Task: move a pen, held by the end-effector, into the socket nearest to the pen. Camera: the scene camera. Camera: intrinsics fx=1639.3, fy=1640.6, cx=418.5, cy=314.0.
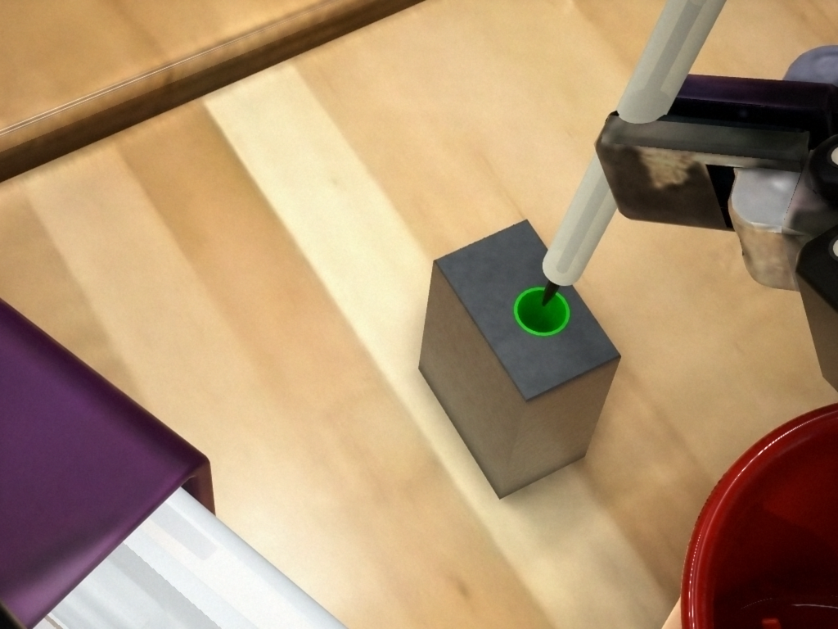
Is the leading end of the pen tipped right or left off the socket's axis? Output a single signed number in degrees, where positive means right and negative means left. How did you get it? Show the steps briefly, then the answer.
Leading end at (543, 304)
50 mm back along its center line: (606, 178)
If it were straight, that would be at (579, 167)
The difference has a component of 29.1 px right
At about 5.49 px/mm, that's 29.1 / 5.49 = 5.3 mm
Its back end leans asin(5.3 / 50) = 6° that way, so its leading end points left
Final answer: -6
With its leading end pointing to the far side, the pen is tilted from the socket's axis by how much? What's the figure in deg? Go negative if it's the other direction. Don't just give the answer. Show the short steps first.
If it were straight, the pen would be seen about 31° from end-on
It's seen about 31° from end-on
Its back end leans 31 - 31 = 0°
Final answer: 0
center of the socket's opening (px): (541, 311)
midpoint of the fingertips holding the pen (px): (624, 144)
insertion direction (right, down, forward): [-0.07, 0.50, 0.87]
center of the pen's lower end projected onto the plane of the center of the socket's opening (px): (542, 310)
